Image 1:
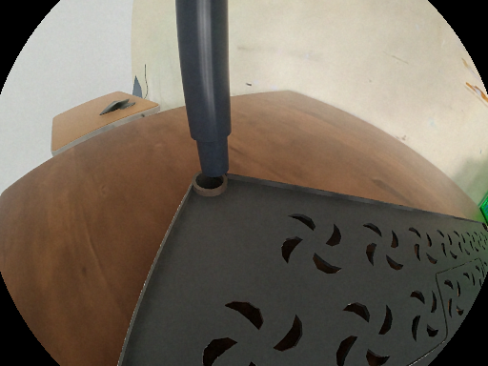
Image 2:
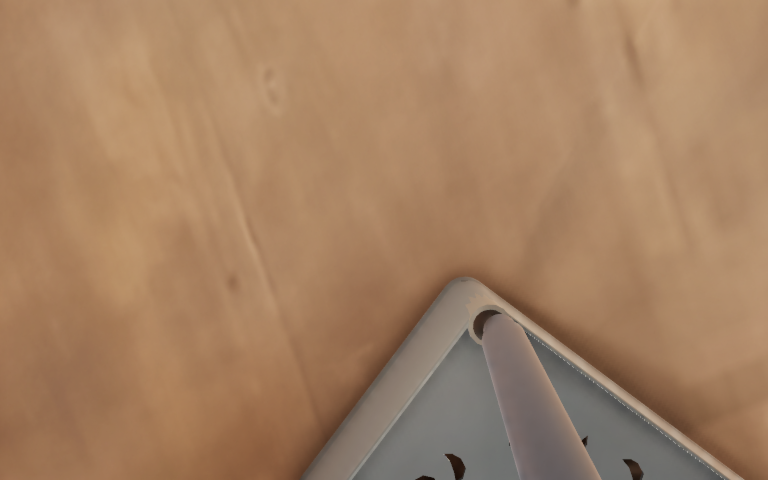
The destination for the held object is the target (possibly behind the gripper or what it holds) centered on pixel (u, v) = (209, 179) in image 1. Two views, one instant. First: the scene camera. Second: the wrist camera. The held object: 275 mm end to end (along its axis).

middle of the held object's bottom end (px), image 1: (215, 167)
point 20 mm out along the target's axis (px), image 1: (209, 140)
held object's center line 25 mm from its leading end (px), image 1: (209, 114)
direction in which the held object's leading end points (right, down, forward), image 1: [0.00, 0.72, 0.70]
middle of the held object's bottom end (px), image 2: (500, 330)
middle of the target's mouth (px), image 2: (489, 325)
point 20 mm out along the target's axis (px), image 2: (500, 337)
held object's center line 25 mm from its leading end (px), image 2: (506, 345)
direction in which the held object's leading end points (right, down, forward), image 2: [0.04, -0.11, 0.99]
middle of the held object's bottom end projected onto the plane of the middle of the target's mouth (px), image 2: (496, 326)
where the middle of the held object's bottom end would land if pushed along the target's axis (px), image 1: (215, 178)

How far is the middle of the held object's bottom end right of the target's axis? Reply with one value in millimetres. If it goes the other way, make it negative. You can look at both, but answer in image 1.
2.5

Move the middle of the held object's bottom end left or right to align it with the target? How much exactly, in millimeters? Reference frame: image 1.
left, 2.5 mm

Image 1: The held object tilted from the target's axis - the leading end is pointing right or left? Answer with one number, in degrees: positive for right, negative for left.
7

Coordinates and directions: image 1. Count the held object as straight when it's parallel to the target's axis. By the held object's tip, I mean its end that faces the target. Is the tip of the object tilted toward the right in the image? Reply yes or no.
yes

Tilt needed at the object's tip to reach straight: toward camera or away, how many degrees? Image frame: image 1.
Toward, 2°

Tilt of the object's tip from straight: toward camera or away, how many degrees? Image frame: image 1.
Away, 2°
